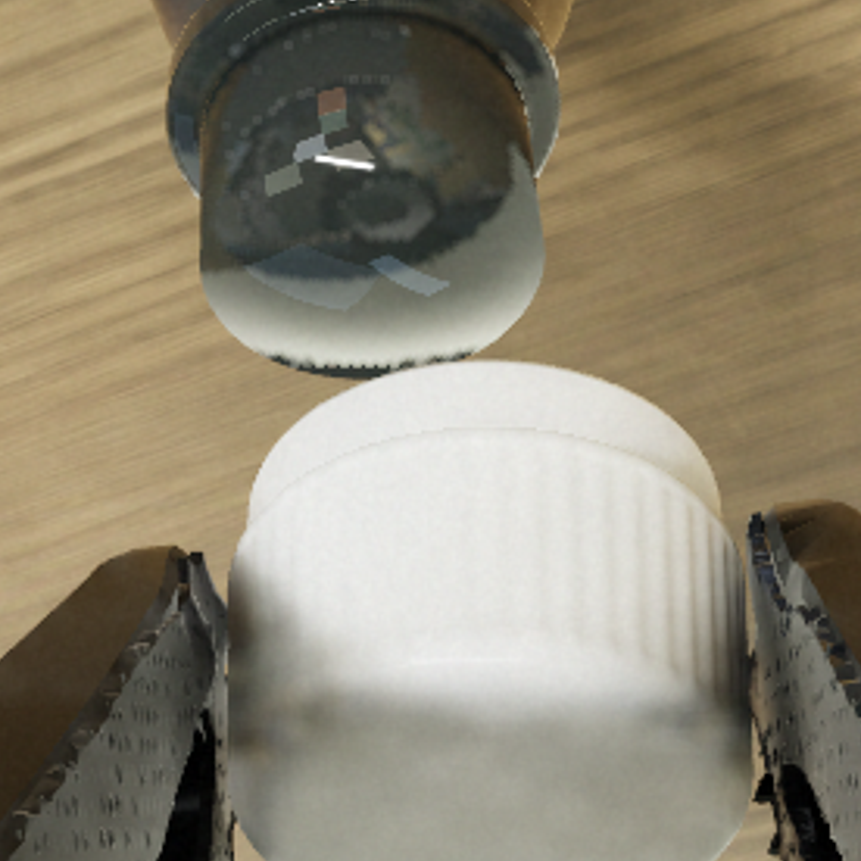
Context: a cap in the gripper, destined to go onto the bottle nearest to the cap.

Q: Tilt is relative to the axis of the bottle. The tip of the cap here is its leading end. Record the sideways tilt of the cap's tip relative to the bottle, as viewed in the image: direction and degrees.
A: Right, 3°
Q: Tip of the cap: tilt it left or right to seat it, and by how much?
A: Left by 3°
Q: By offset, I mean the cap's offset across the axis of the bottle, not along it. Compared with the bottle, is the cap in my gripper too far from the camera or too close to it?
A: It's too close to the camera.
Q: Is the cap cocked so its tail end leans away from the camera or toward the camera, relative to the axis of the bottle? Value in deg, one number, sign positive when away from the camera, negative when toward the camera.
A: -1
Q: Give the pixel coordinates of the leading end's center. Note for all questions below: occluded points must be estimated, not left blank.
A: [483, 516]
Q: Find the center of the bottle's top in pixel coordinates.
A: [373, 266]
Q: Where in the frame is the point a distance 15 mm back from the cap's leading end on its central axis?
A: [488, 720]
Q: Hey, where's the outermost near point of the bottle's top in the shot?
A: [360, 138]
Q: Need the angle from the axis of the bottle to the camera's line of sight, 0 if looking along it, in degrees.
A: 46
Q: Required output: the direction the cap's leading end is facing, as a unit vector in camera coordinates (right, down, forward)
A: [0.01, -0.72, 0.69]
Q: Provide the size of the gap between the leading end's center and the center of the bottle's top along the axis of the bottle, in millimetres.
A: 24.6
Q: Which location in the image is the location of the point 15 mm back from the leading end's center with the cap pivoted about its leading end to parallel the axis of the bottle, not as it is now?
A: [504, 723]
